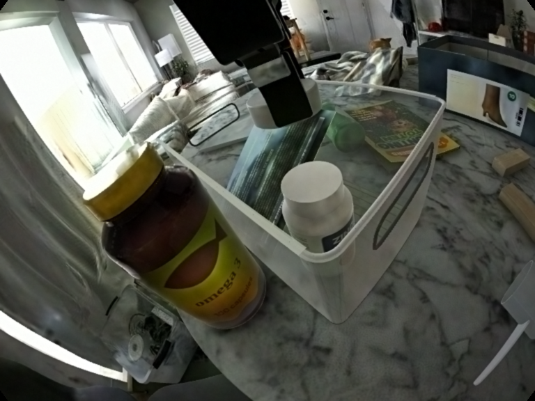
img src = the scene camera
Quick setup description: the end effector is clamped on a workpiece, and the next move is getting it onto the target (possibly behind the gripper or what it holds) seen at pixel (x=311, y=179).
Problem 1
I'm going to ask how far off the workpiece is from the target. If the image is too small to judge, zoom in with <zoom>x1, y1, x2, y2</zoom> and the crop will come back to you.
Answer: <zoom>210, 50, 370, 210</zoom>
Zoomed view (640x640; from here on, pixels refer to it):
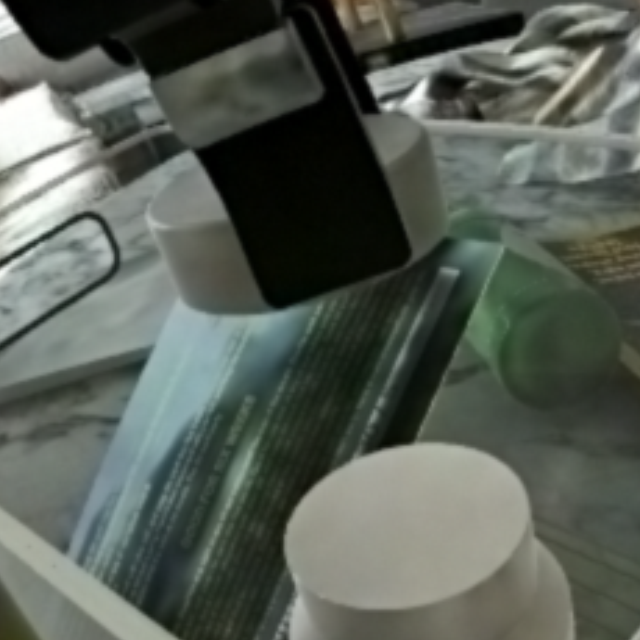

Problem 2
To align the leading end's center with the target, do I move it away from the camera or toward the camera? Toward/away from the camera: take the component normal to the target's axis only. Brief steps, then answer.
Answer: Leading end at (311, 246), target at (404, 518)
Gap along the axis ≈ 37.7 mm
Pushed straight on, it lands at (365, 427)
Its miss has a component of 96.7 px away from the camera
Scale that way ≈ 3.39 px/mm
Offset = 96.7 / 3.39 = 28.5 mm
=> Toward

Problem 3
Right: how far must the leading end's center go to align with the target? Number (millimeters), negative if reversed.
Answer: 2.6
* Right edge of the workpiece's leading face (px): (447, 208)
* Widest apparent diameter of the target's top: 249 px
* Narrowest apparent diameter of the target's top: 161 px
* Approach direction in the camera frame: [0.31, 0.69, 0.65]
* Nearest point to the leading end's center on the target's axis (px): (349, 313)
